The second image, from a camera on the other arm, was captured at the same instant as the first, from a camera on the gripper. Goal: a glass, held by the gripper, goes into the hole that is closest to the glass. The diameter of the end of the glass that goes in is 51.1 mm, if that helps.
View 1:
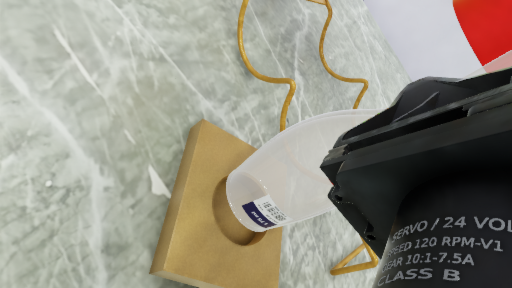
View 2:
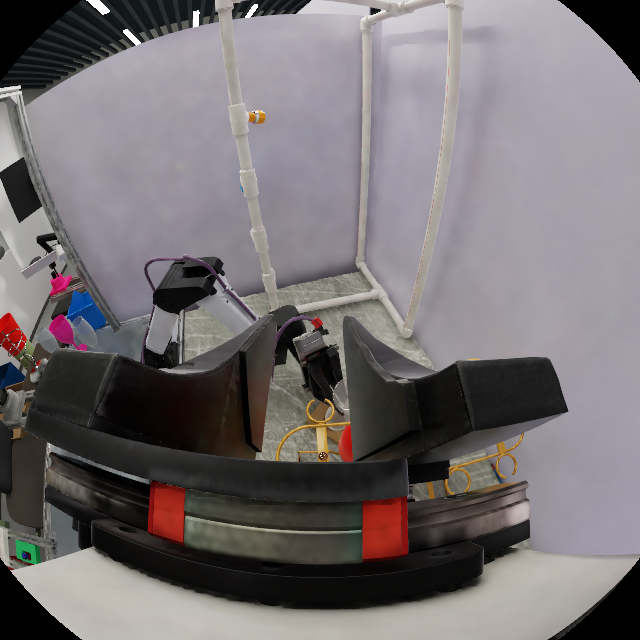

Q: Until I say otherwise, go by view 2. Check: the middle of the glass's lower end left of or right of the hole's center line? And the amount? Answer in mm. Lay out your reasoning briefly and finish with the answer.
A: Leading end at (335, 420), hole at (333, 420)
Gap along the axis ≈ 7.3 mm
Pushed straight in, it lands at (335, 422)
Its miss has a component of 1.8 px right
Scale that way ≈ 0.42 px/mm
Offset = 1.8 / 0.42 = 4.3 mm
Answer: 4.3 mm right
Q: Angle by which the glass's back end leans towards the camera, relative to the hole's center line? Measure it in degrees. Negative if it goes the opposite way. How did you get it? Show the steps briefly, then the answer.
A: If it were straight, the glass would be seen about 22° from end-on
It's seen about 13° from end-on
Its back end leans 22 - 13 = 9° closer to the camera, so its leading end points farther from the camera
Answer: +9
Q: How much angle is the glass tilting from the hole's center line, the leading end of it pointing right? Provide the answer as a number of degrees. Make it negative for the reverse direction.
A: -7
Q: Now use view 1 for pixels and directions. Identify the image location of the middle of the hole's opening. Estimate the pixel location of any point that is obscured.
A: (242, 208)
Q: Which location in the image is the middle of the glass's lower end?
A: (250, 199)
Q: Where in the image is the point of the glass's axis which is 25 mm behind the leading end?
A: (275, 185)
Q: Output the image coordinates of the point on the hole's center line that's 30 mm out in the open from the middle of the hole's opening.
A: (270, 197)
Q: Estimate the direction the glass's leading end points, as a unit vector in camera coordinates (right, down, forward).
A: [-0.72, 0.47, 0.51]
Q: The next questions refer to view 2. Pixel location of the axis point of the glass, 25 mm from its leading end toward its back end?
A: (337, 418)
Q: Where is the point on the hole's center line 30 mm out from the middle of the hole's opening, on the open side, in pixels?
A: (334, 416)
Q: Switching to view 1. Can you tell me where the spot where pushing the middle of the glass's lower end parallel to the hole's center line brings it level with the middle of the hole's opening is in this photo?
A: (243, 202)
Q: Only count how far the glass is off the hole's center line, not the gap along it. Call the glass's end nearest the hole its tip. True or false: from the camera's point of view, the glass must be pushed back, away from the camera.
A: False
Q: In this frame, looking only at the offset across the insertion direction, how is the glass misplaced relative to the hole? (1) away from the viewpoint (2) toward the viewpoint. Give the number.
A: 1
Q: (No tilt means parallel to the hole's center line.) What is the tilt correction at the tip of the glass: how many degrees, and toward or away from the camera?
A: 11° away from the camera
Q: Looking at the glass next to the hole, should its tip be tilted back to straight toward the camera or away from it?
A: Its tip should be tilted back away from the camera.
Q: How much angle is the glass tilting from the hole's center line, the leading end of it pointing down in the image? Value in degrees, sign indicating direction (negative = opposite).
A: +5
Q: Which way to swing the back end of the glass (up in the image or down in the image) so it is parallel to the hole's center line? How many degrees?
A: 5° down
